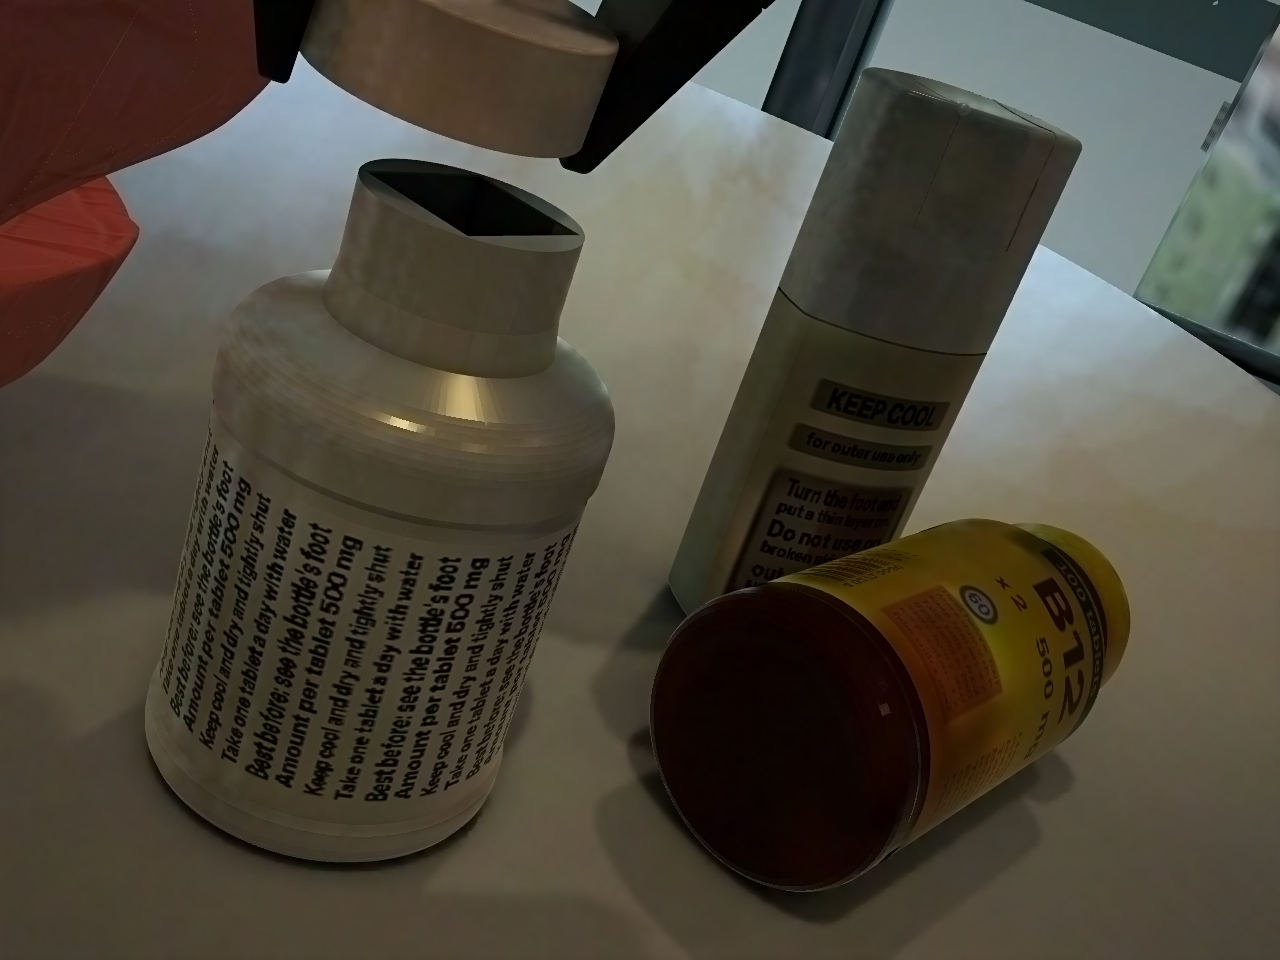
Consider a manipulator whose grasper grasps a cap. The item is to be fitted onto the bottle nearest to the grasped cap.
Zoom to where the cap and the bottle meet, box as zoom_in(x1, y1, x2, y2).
zoom_in(140, 0, 710, 570)
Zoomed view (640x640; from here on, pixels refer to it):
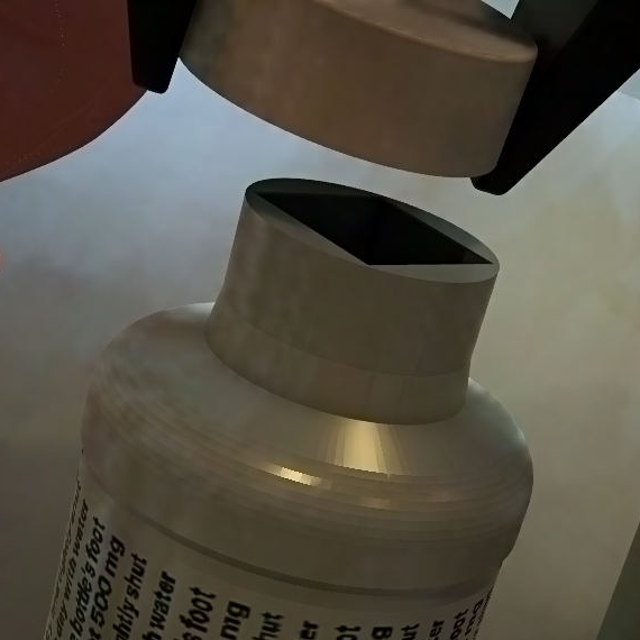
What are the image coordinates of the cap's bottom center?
(341, 101)
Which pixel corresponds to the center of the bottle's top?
(375, 228)
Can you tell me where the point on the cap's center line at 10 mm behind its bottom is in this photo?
(367, 20)
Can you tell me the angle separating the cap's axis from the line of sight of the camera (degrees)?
75.1°
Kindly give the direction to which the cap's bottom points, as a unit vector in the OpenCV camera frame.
[-0.37, 0.81, 0.45]
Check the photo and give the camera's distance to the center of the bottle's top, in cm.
18.7 cm
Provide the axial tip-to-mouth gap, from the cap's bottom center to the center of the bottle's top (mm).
12 mm
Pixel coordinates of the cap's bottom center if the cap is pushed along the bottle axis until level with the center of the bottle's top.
(317, 193)
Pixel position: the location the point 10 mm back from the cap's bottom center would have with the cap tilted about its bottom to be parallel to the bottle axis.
(363, 18)
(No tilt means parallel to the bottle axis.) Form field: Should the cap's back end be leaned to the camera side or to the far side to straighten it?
The back end should be leaned 2.9° to the far side.
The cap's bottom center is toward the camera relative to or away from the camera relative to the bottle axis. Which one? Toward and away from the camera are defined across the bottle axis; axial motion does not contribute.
Away
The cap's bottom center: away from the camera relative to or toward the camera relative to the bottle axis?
Away
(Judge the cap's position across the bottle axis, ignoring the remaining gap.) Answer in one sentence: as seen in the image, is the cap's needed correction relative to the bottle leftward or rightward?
Its needed correction is rightward.
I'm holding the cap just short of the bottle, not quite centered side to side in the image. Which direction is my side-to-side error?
Leftward.
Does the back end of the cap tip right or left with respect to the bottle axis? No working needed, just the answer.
Right
